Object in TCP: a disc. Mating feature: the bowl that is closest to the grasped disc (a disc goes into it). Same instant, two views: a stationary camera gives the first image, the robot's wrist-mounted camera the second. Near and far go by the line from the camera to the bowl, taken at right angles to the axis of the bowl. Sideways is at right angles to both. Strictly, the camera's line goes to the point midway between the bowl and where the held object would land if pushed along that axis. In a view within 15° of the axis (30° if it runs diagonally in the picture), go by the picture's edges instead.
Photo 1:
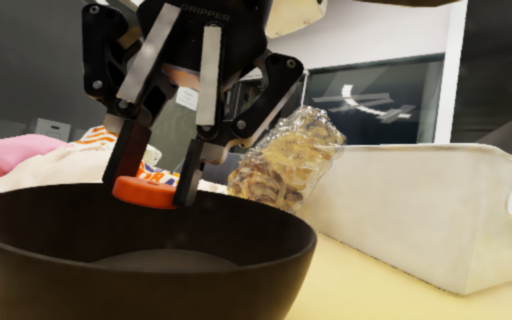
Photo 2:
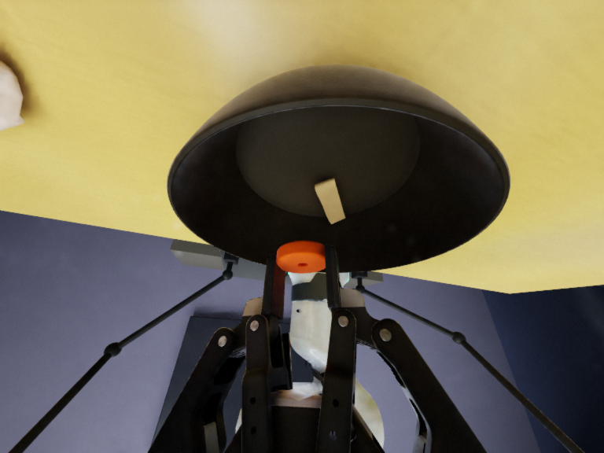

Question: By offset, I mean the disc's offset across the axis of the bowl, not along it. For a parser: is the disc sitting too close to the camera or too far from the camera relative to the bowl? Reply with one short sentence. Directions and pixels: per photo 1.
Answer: It is too close to the camera.
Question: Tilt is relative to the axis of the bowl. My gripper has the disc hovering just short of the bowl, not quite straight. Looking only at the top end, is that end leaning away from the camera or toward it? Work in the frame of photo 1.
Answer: Away from the camera.
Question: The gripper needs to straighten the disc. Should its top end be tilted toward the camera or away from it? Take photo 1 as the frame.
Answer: toward
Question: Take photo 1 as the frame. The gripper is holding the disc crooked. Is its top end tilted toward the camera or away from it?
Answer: away
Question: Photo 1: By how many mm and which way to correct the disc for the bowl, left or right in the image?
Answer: 20.0 mm right
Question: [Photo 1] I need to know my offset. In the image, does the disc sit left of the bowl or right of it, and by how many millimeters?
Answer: Left of it, 20.0 mm
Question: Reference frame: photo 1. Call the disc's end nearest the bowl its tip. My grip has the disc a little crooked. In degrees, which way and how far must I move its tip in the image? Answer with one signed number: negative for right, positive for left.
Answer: -7°
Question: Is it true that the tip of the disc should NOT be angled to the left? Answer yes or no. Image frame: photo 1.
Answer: yes
